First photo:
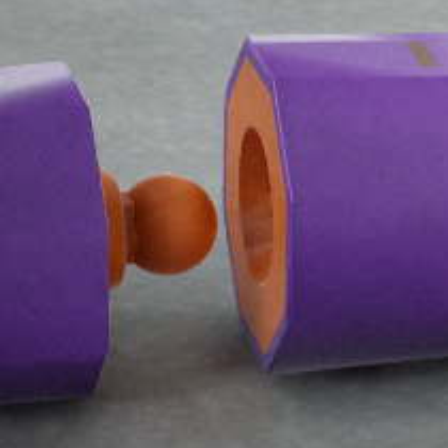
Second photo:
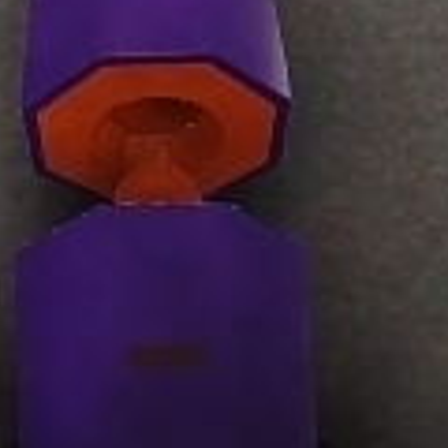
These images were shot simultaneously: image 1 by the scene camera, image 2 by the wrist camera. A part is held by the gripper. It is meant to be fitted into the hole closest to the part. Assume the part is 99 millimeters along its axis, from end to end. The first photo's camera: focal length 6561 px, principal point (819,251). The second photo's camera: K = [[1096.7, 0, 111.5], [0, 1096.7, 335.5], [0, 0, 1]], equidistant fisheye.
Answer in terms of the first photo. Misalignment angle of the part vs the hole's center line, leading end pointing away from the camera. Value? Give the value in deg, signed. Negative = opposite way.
0
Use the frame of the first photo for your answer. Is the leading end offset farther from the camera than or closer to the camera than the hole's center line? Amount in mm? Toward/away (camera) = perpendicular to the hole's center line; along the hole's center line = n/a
1 mm farther
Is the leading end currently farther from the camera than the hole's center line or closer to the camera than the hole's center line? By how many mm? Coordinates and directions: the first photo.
1 mm farther
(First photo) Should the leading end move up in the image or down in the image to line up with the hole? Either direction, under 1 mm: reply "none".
up
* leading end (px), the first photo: (216,220)
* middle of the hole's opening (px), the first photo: (256,205)
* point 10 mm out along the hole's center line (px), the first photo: (165,211)
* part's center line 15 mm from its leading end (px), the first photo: (79,231)
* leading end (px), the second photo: (155,171)
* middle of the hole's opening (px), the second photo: (156,136)
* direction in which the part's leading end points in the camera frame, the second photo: [-0.02, -0.91, 0.41]
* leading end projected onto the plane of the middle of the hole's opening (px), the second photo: (154,143)
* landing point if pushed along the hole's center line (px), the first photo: (256,218)
